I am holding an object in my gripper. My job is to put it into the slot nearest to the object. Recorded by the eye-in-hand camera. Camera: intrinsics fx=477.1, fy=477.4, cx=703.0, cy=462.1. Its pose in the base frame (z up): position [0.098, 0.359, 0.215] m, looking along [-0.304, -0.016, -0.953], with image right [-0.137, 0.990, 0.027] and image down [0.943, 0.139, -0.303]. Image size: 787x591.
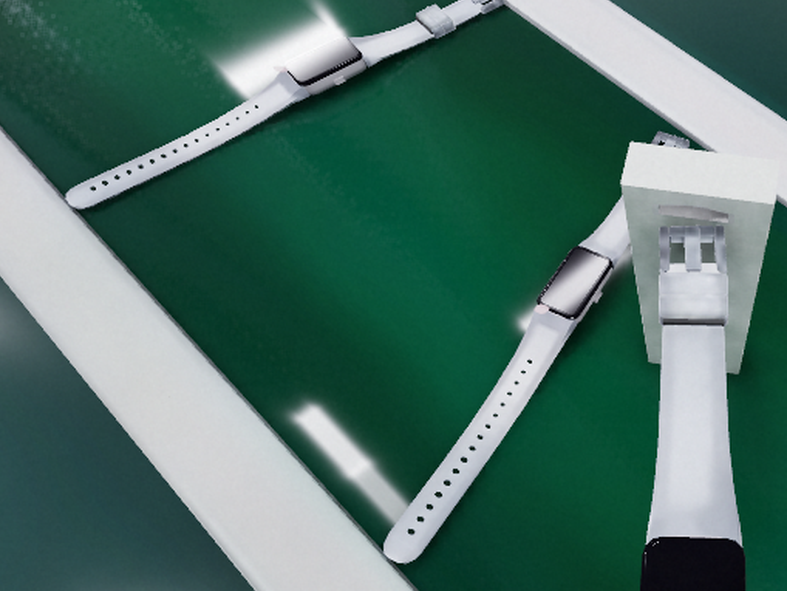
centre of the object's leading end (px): (692, 226)
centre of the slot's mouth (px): (693, 212)
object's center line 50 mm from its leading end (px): (690, 366)
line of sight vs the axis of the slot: 45°
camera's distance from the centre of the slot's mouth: 16.7 cm
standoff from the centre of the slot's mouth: 2 mm
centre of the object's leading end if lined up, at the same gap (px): (692, 217)
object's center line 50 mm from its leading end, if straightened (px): (668, 366)
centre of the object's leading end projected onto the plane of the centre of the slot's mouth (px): (693, 221)

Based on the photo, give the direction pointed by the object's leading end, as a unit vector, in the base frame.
[-0.99, -0.13, -0.01]

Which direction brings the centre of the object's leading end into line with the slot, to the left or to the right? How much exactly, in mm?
left, 1 mm

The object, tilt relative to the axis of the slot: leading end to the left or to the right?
left

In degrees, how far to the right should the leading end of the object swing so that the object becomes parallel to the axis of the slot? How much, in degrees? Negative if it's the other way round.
7

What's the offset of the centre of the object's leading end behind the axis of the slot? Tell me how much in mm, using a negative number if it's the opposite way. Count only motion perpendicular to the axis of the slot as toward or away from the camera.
4

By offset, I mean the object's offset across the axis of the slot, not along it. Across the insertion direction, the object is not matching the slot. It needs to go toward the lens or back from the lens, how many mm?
Toward the lens, 4 mm.

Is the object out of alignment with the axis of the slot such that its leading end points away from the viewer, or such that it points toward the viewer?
away

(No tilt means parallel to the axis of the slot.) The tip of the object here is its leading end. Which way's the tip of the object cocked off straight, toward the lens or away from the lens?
Away
